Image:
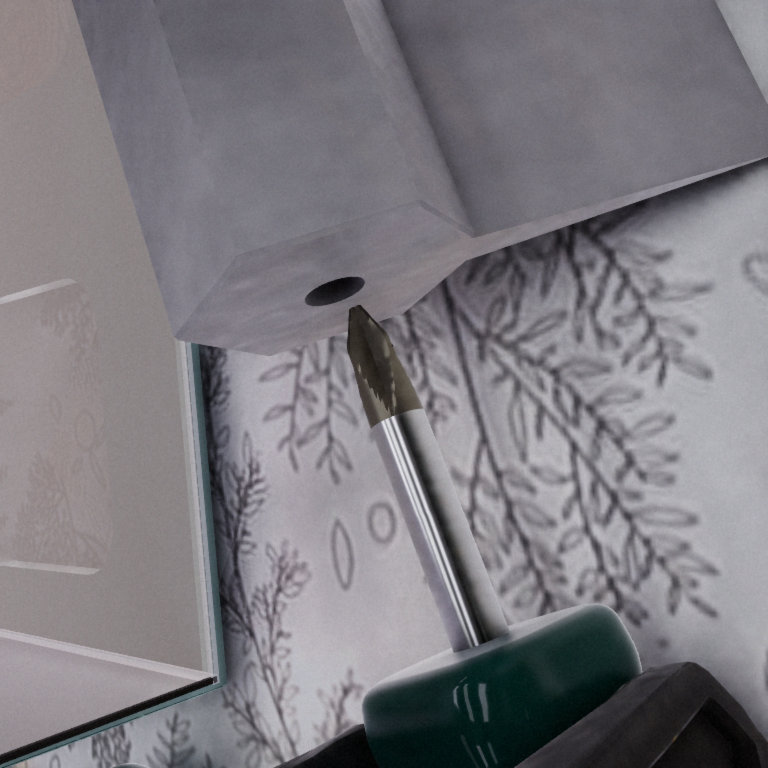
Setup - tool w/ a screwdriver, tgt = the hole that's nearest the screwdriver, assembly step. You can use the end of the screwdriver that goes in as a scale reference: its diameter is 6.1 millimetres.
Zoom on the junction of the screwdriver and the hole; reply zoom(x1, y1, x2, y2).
zoom(160, 190, 600, 630)
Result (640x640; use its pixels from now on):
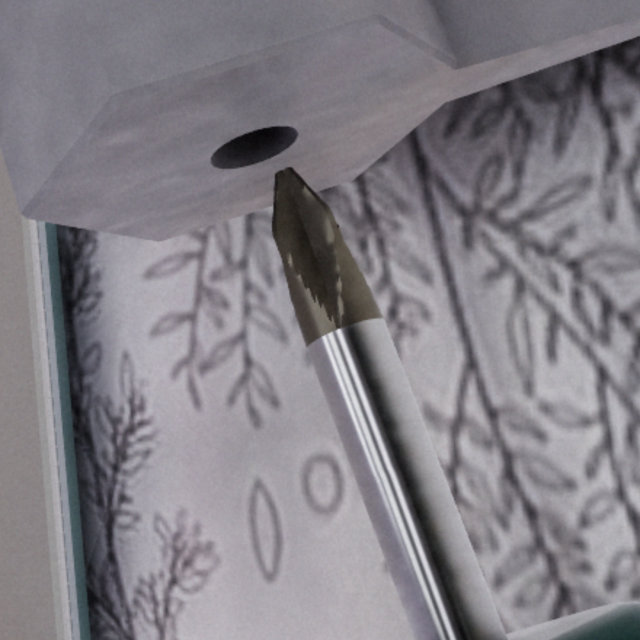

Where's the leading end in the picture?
(284, 171)

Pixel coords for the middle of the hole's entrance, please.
(254, 148)

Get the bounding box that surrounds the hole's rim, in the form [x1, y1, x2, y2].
[210, 126, 298, 169]

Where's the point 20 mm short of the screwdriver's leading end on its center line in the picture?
(377, 419)

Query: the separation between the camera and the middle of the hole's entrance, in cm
10.2 cm

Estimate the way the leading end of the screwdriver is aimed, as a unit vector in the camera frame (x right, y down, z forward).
[-0.35, -0.91, 0.22]

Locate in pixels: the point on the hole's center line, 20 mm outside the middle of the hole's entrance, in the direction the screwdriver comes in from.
(341, 392)

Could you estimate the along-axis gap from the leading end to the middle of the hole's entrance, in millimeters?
2.8

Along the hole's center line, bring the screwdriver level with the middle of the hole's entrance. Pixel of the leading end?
(271, 138)

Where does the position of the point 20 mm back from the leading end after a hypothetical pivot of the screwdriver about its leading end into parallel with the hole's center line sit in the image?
(373, 420)

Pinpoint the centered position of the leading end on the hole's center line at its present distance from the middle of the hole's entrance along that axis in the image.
(266, 181)

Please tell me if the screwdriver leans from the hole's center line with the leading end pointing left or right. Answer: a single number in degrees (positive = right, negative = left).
-1

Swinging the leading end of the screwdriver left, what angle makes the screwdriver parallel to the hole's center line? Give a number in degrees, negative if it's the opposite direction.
-1

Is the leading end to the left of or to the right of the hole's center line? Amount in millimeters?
1.5 mm right

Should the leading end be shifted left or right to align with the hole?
left

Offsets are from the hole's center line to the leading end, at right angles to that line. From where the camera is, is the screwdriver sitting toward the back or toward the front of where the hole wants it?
front

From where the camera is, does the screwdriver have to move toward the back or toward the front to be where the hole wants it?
back
